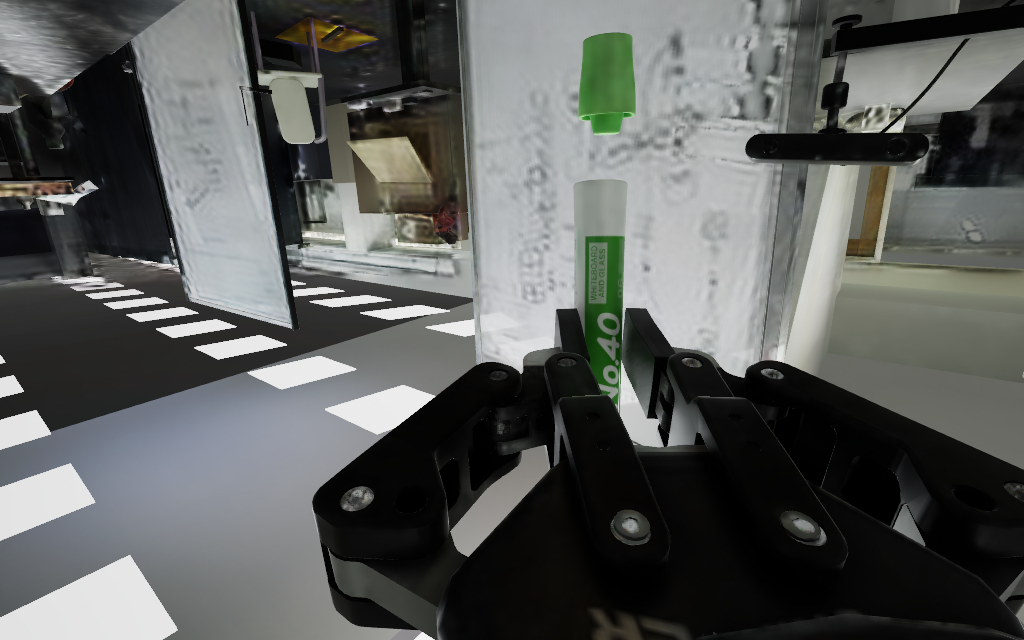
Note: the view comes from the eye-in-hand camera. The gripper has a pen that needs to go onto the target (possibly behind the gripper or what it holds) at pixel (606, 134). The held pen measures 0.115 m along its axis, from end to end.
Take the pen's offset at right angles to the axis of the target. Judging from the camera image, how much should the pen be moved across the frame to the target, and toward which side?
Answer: 2 mm toward the right

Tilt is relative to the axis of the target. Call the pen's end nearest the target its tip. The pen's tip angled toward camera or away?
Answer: away

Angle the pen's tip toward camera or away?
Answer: toward
